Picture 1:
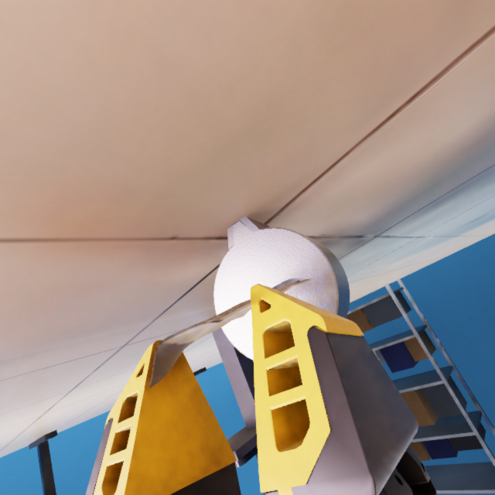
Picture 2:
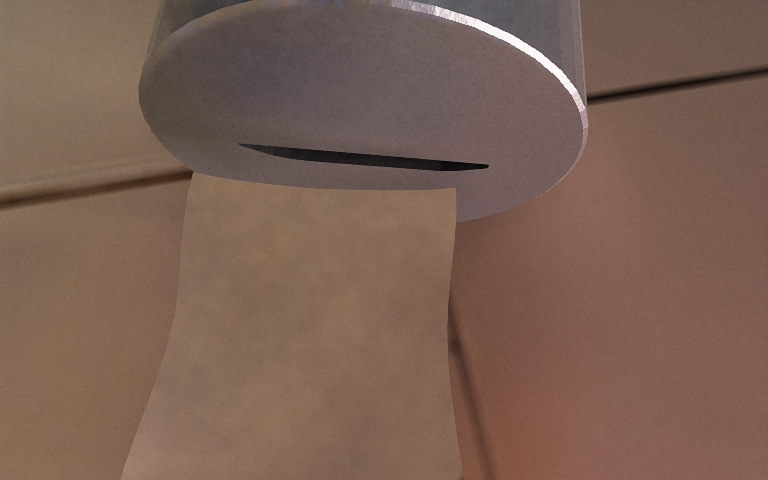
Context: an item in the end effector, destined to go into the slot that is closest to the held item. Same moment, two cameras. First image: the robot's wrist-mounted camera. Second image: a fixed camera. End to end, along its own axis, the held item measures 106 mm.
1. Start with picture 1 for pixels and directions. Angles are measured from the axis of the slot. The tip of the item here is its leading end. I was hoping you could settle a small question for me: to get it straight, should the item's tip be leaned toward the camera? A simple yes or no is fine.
Yes
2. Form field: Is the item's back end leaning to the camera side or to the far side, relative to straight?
The back end leans 3° to the camera side.
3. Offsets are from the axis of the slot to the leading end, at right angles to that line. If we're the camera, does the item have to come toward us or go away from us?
away from us
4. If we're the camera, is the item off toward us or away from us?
toward us
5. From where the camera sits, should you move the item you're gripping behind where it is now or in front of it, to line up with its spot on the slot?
Behind
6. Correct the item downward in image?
No
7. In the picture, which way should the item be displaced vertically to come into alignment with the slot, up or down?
Up
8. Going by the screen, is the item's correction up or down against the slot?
The correction is up on the screen.
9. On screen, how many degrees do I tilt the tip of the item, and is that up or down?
8°, down
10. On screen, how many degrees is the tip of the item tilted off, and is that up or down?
8°, up
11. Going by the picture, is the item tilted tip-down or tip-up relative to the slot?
tip-up
